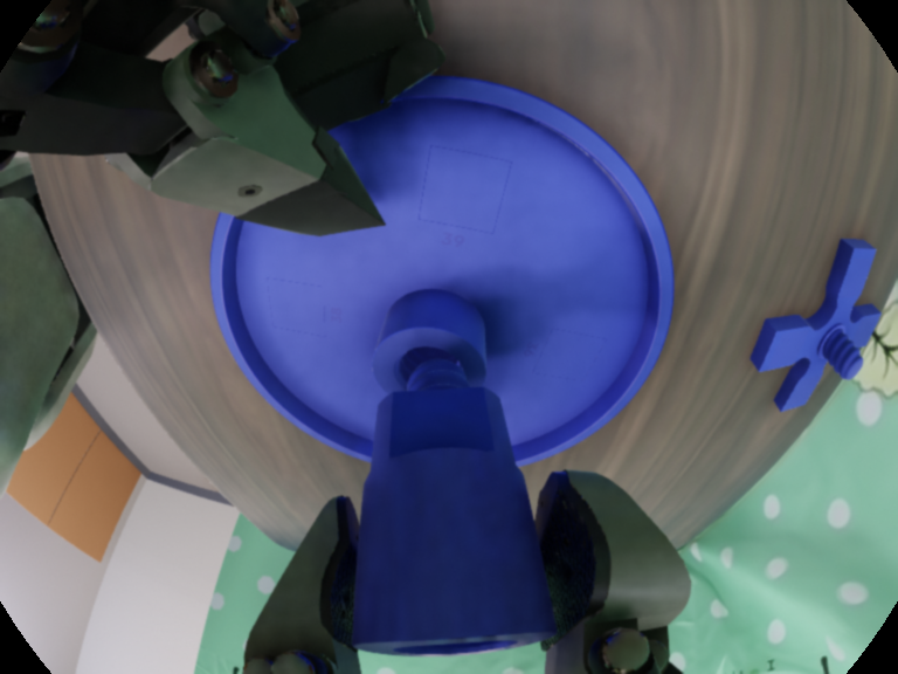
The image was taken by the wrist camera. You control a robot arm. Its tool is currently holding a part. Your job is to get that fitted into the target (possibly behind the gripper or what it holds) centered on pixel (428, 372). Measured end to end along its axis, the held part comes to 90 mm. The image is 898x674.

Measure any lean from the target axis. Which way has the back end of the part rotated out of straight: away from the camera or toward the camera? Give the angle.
Toward the camera, 4°
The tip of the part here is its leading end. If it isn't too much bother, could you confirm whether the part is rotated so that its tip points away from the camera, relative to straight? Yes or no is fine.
Yes
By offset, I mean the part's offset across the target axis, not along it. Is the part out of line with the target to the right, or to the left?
right
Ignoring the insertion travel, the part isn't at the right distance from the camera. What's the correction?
Move it farther from the camera.
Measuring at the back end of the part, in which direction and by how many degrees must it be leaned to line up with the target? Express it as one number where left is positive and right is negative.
+6°
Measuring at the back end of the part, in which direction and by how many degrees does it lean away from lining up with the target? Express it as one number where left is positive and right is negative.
-6°
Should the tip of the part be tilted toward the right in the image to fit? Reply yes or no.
yes
